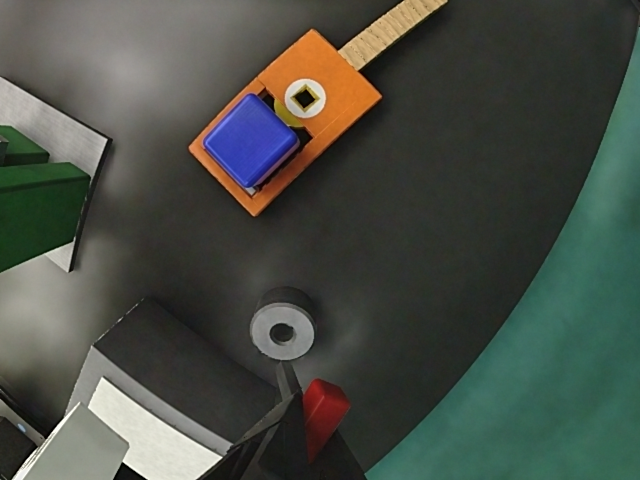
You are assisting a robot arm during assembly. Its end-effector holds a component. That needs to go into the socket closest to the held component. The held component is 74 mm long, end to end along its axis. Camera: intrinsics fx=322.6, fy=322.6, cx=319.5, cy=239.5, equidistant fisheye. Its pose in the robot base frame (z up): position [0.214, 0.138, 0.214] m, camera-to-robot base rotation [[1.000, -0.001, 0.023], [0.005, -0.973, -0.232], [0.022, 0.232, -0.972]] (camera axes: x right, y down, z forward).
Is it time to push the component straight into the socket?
Not yet. Tilt the component's back end 10.2° to the left and 12.5° further from the camera, pivoting on its leading end. Shift the component 3.4 mm to the left and 7.3 mm nearer to the camera. Then push it straight in.

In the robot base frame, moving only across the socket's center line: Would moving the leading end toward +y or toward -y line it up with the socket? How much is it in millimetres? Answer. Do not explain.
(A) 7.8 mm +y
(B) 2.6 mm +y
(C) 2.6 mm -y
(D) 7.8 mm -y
A

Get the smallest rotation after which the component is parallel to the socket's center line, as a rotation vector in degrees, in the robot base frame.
[11, -12, 0]

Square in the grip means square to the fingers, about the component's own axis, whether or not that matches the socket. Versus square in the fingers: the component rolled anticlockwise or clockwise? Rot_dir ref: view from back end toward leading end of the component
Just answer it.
anticlockwise

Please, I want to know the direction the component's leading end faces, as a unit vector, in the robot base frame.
[-0.21, -0.18, -0.96]

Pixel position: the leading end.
[283, 367]

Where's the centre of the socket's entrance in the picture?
[282, 334]

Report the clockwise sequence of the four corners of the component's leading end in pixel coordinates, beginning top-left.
[280, 359], [292, 364], [286, 375], [274, 370]

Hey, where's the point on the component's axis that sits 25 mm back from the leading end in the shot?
[289, 387]

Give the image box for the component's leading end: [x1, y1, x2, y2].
[274, 359, 292, 375]

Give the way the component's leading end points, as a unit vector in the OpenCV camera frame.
[-0.23, -0.05, 0.97]

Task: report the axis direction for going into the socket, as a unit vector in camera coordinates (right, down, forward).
[-0.02, -0.23, 0.97]

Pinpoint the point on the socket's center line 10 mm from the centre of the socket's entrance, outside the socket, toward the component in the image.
[281, 342]

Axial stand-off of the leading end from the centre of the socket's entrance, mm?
26.1 mm

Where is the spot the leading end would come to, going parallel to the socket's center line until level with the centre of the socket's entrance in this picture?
[286, 344]

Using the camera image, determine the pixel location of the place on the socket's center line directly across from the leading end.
[279, 357]

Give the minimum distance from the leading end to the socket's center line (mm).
8.1
